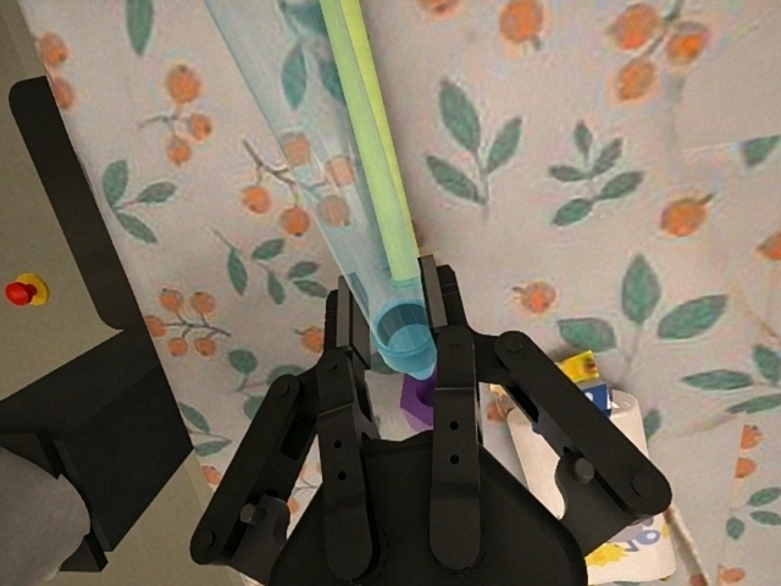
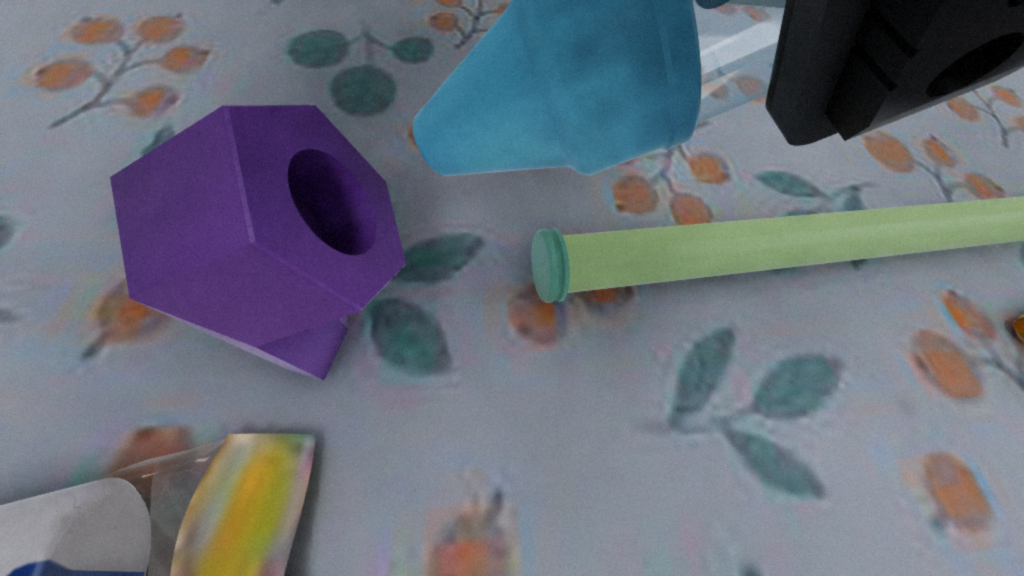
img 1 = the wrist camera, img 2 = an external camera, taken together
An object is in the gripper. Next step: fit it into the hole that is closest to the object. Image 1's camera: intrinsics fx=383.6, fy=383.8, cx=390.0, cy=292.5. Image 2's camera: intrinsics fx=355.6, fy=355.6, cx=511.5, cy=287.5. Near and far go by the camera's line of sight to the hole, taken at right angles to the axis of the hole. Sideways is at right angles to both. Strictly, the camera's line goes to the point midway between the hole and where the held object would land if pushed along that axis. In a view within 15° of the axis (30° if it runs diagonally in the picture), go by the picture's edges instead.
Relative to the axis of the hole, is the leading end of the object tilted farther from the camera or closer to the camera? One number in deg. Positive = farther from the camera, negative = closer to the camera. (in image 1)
0
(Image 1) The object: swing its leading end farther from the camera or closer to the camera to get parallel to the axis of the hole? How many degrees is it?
0°
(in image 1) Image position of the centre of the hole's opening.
x=434, y=389
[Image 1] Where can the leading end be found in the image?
x=422, y=371
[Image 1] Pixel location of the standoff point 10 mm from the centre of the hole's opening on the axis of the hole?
x=431, y=380
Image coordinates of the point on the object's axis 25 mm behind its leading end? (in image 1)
x=412, y=345
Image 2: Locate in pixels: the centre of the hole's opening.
x=338, y=203
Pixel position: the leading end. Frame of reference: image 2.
x=428, y=148
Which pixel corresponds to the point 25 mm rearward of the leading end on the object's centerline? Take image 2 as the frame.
x=554, y=86
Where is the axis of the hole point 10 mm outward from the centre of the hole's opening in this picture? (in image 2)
x=377, y=185
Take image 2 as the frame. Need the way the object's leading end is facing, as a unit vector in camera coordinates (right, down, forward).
[-0.91, 0.30, 0.29]
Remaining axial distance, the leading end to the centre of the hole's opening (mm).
22.5 mm
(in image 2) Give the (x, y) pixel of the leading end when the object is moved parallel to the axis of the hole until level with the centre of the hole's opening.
x=336, y=191
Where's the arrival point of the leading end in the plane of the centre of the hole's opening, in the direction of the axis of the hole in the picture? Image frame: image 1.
x=430, y=390
